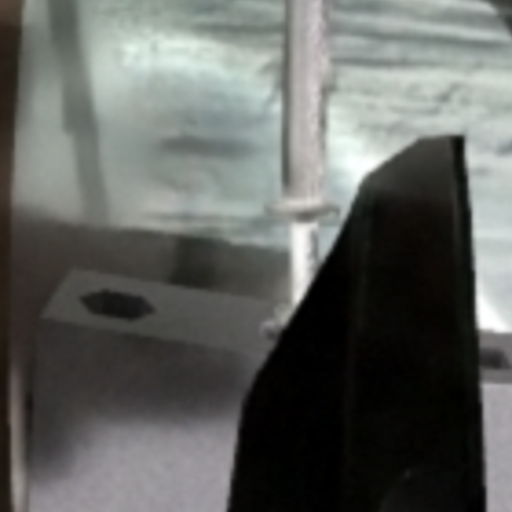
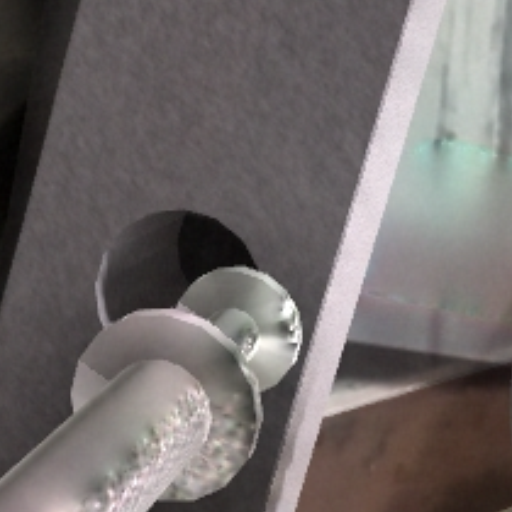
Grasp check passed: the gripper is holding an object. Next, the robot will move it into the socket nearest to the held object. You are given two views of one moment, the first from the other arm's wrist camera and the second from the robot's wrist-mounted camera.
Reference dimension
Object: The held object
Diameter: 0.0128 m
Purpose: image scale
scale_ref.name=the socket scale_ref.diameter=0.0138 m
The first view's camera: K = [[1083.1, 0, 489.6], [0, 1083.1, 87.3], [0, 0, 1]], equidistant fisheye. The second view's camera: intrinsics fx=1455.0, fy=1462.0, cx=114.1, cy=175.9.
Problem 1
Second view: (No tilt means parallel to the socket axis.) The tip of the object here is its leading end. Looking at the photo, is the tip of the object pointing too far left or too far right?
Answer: It's pointing too far right.
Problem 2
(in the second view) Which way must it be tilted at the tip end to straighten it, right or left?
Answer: left
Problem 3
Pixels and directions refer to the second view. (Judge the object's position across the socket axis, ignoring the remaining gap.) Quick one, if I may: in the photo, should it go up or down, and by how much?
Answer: Up, 1.6 mm
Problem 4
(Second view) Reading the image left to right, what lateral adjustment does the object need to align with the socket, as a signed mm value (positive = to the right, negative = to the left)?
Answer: -6.0 mm
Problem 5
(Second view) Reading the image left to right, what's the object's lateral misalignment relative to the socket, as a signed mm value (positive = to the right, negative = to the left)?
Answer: +6.0 mm
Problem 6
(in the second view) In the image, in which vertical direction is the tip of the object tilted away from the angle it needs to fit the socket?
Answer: Up
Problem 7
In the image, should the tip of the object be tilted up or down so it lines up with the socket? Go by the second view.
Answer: down
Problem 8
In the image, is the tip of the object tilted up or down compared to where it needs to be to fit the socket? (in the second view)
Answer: up
